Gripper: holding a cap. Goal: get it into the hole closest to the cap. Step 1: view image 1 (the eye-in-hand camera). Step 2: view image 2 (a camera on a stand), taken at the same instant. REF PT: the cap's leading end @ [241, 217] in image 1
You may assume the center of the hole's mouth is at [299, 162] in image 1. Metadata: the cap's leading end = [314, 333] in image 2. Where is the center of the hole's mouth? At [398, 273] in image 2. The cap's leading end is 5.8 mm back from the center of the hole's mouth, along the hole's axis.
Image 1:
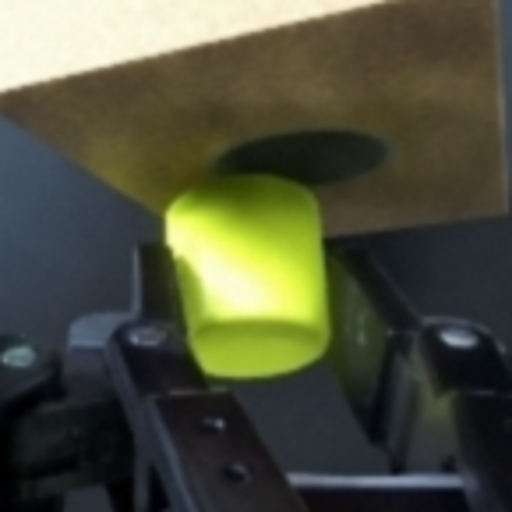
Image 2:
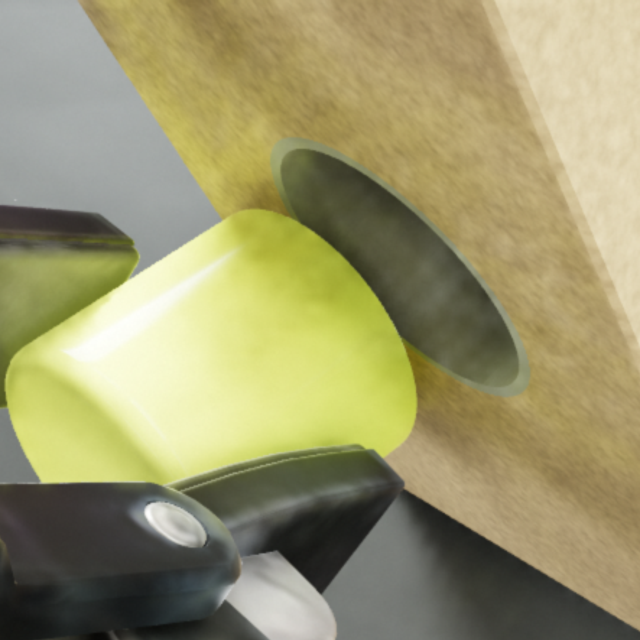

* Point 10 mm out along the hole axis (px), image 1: [302, 214]
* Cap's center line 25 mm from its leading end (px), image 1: [248, 329]
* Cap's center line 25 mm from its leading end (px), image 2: [136, 459]
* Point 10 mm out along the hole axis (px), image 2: [330, 340]
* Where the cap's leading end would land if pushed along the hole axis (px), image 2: [350, 297]
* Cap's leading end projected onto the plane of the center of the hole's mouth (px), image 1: [240, 189]
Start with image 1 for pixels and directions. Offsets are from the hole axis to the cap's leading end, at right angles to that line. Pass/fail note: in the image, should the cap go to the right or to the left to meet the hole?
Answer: To the right
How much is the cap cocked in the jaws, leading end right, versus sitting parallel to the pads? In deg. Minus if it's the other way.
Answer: 0
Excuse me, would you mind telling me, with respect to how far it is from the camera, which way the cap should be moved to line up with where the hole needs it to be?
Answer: Nearer the camera
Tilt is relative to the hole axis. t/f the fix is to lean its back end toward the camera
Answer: false
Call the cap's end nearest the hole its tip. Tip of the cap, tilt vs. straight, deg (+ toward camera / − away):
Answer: -17°
